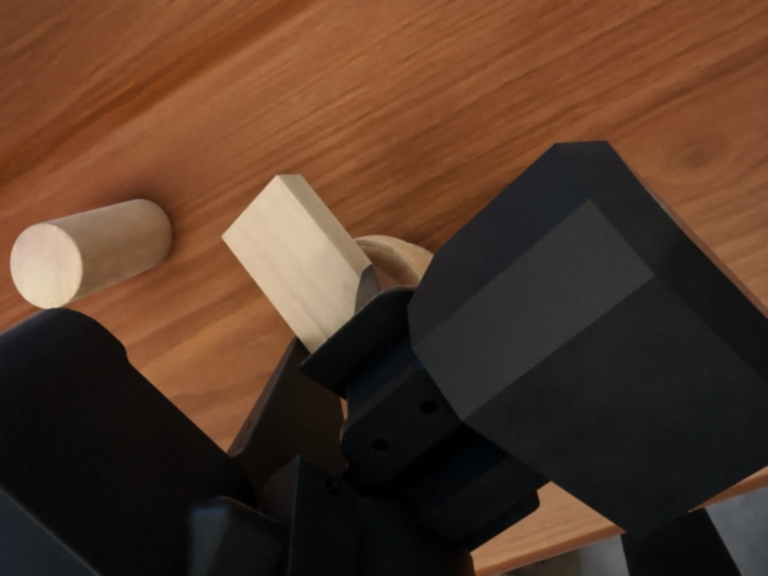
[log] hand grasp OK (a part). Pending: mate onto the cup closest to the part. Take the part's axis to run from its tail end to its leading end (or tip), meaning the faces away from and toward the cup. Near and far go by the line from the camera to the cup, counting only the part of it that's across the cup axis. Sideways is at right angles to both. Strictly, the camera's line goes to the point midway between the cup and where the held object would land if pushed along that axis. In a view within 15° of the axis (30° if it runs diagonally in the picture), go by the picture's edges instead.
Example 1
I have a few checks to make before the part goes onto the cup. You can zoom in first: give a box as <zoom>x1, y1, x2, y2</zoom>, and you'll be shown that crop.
<zoom>140, 126, 590, 576</zoom>
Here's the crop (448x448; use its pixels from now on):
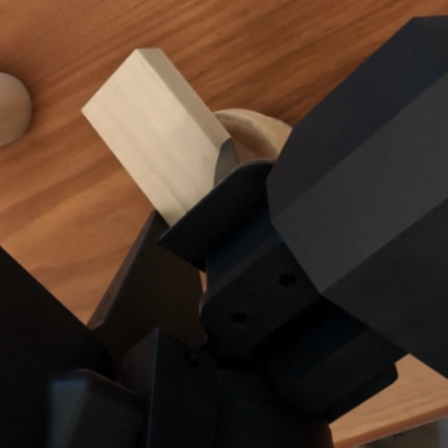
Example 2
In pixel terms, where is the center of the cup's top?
(221, 183)
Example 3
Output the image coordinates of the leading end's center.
(216, 183)
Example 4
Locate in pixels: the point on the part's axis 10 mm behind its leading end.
(202, 189)
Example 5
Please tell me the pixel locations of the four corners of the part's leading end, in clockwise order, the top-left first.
(160, 47), (340, 270), (272, 321), (106, 106)
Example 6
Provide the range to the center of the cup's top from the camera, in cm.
22.2 cm
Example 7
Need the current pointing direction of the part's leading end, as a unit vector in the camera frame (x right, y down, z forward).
[0.40, -0.15, 0.90]
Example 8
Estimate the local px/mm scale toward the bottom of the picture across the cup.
3.1
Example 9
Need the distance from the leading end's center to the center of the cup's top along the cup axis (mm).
6.3 mm
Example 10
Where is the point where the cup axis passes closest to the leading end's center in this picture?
(216, 186)
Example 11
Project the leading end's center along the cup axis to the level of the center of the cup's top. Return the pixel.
(221, 181)
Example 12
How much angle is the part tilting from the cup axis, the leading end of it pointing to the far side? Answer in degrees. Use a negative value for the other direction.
-9.9
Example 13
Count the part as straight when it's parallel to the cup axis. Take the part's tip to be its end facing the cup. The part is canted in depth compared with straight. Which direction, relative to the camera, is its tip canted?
Toward the camera
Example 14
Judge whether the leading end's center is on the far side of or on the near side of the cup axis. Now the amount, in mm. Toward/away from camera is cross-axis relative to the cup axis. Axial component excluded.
Near side, 0.3 mm
